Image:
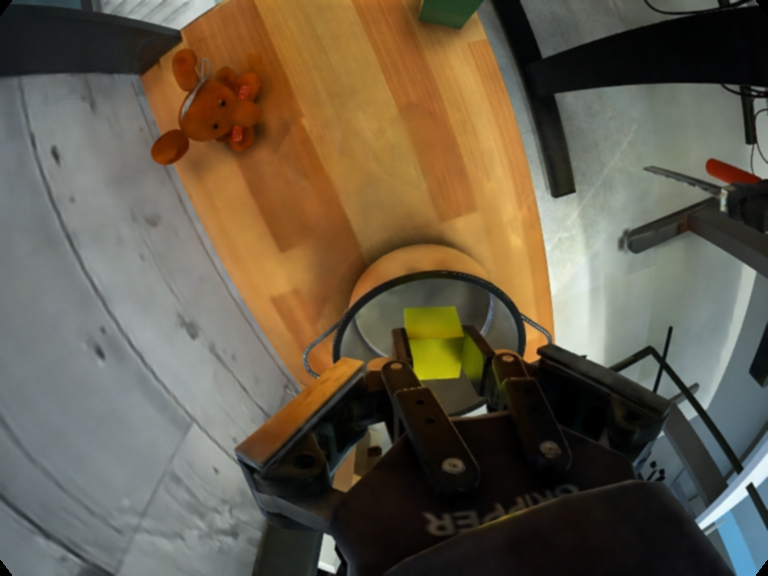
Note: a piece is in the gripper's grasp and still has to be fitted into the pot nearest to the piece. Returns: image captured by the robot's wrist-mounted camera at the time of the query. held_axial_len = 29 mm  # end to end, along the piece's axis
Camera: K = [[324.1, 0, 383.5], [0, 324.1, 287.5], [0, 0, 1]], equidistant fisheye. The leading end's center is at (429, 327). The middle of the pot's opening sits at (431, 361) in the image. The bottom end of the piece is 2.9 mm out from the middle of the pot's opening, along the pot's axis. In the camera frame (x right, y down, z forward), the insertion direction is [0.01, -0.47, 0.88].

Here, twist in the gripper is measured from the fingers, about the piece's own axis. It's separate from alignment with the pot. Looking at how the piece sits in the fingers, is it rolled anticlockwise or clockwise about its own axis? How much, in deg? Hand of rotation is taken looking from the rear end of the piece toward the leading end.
Anticlockwise, 1°
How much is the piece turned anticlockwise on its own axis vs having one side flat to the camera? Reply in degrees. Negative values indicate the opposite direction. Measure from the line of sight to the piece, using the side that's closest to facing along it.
-10
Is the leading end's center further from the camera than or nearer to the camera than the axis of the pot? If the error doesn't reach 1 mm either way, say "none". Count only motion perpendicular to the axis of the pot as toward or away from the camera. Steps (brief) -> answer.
Leading end at (429, 327), pot at (431, 361)
Gap along the axis ≈ 2.9 mm
Pushed straight in, it lands at (428, 324)
Its miss has a component of 37.2 px nearer to the camera
Scale that way ≈ 1.25 px/mm
Offset = 37.2 / 1.25 = 29.8 mm
Answer: Nearer
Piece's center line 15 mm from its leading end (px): (431, 343)
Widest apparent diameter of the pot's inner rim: 181 px
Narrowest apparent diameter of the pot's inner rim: 138 px
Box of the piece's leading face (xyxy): [404, 305, 455, 347]
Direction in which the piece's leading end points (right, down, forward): [0.02, -0.48, 0.88]
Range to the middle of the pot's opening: 21.3 cm
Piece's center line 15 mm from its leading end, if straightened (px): (432, 342)
